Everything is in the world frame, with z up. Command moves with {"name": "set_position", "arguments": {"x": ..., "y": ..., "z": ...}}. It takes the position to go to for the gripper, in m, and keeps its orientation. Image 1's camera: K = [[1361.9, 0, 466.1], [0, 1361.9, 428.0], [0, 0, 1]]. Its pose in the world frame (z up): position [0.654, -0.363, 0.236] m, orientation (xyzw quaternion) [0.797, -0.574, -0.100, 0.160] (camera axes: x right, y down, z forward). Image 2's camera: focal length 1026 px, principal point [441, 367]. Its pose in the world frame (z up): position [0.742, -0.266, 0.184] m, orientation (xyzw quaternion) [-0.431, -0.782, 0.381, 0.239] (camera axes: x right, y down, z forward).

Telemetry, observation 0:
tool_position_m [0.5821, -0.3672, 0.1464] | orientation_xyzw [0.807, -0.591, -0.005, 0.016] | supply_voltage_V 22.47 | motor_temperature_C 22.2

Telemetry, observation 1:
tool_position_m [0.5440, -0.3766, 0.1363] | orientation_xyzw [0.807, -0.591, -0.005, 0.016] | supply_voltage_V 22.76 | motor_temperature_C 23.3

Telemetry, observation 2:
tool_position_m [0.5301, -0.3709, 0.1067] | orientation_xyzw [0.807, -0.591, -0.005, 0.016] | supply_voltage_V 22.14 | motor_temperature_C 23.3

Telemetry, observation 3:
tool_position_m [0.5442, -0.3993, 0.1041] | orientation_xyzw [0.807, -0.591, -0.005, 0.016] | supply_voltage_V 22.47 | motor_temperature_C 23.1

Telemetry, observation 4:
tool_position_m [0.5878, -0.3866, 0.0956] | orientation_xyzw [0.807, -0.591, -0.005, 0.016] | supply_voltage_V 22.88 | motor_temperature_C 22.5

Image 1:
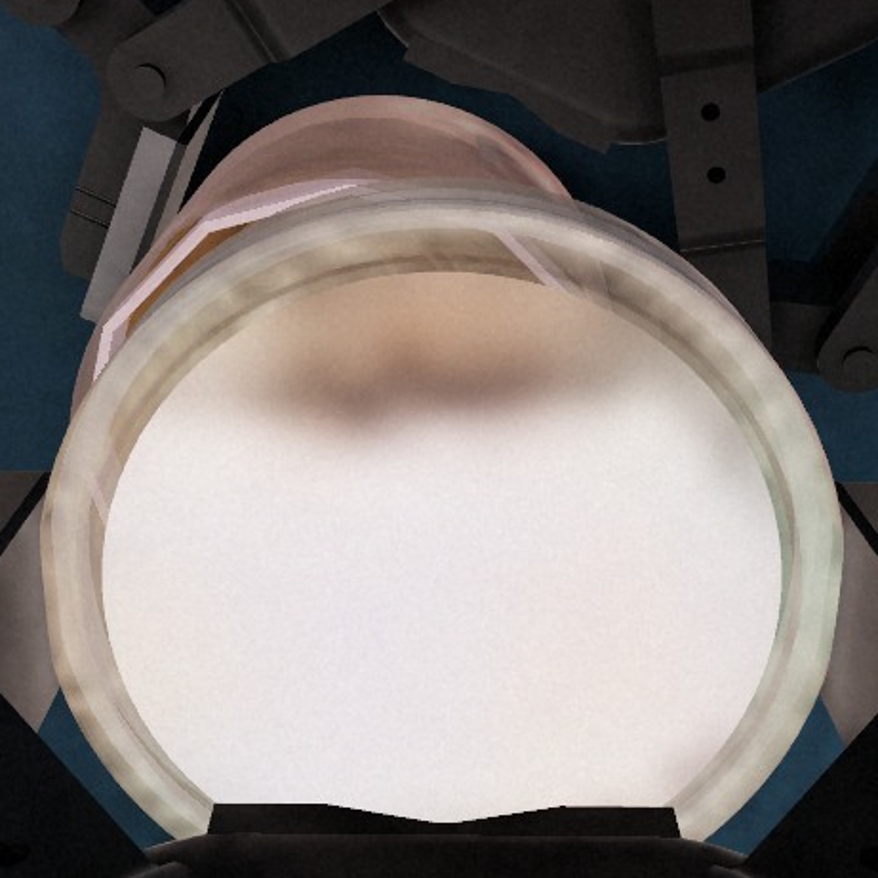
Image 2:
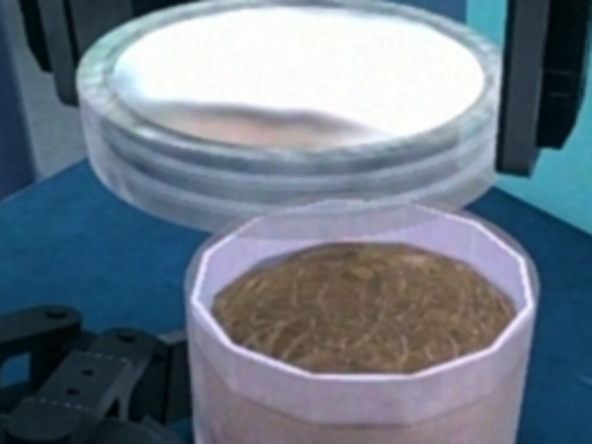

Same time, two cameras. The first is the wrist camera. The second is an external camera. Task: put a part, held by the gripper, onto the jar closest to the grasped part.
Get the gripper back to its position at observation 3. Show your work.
Now at [0.5878, -0.3866, 0.0956]
Move by [-0.0436, -0.0127, 0.0085]
x: 0.5878 - 0.0436 = 0.5442
y: -0.3866 - 0.0127 = -0.3993
z: 0.0956 + 0.0085 = 0.1041
So: {"name": "set_position", "arguments": {"x": 0.5442, "y": -0.3993, "z": 0.1041}}
